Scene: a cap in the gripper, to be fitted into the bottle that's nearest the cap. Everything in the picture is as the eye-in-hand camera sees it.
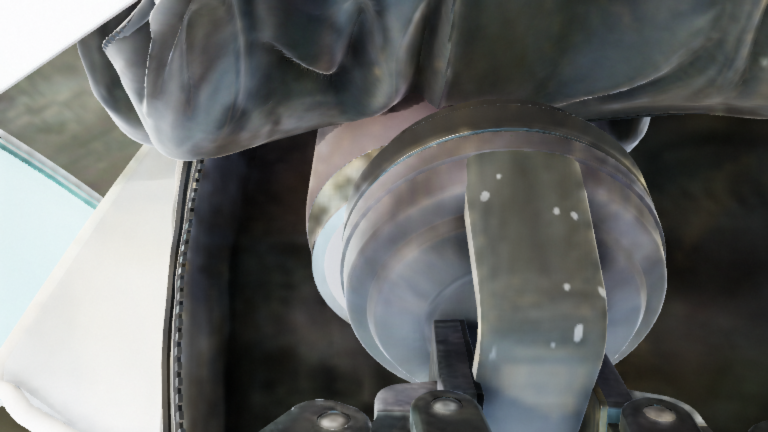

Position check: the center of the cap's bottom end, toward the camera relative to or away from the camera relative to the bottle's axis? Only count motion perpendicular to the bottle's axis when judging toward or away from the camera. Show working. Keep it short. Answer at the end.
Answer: Leading end at (491, 211), bottle at (440, 271)
Gap along the axis ≈ 7.7 mm
Pushed straight in, it lands at (489, 191)
Its miss has a component of 76.9 px toward the camera
Scale that way ≈ 2.44 px/mm
Offset = 76.9 / 2.44 = 31.5 mm
=> Toward
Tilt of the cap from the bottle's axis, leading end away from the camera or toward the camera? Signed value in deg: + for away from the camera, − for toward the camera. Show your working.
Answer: If it were straight, the cap would be seen about 44° from end-on
It's seen about 41° from end-on
Its tail end leans 44 - 41 = 3° toward the camera, so its leading end points away from the camera
=> 3
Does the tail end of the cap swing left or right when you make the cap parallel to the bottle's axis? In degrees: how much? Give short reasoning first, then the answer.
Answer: Leading end at (491, 211)
50 mm back along its center line: (511, 363)
If it were straight, that would be at (507, 371)
The difference has a component of 4.0 px right
At about 4.7 px/mm, that's 4.0 / 4.7 = 0.9 mm
Its tail end leans asin(0.9 / 50) = 1° that way, so its leading end points left
=> 1° left
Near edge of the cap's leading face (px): (488, 98)
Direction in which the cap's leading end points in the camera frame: [0.02, -0.65, 0.76]
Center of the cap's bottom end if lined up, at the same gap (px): (440, 291)
